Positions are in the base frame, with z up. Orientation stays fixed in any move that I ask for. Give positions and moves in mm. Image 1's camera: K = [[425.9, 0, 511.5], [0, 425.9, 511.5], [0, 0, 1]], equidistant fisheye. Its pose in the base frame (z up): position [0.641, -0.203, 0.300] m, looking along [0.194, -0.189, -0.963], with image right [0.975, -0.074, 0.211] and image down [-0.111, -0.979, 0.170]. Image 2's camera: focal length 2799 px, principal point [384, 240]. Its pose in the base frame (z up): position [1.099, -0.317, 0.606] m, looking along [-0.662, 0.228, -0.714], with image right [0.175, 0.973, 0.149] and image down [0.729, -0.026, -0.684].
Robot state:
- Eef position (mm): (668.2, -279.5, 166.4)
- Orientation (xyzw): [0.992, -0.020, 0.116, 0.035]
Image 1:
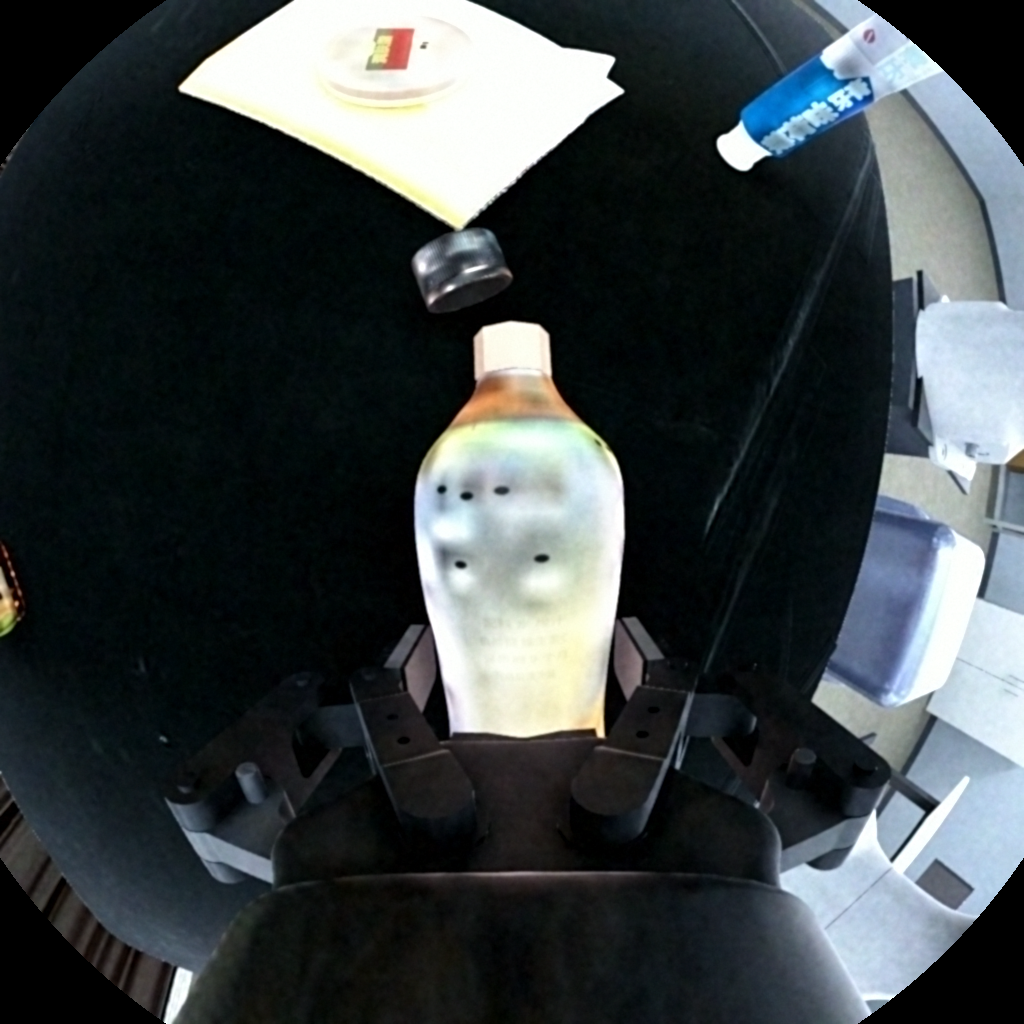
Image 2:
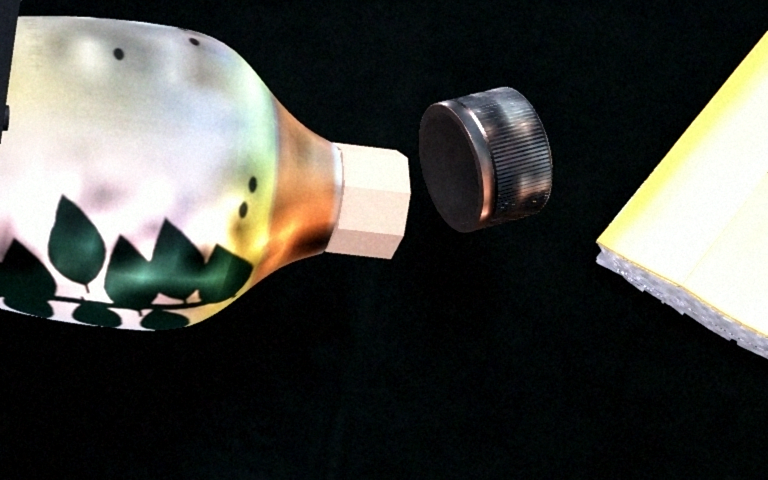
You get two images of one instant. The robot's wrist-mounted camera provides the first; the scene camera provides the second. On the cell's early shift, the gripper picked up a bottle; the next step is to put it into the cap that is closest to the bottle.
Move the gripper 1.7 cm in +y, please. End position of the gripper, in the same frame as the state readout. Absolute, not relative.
(668.2, -262.5, 166.4)
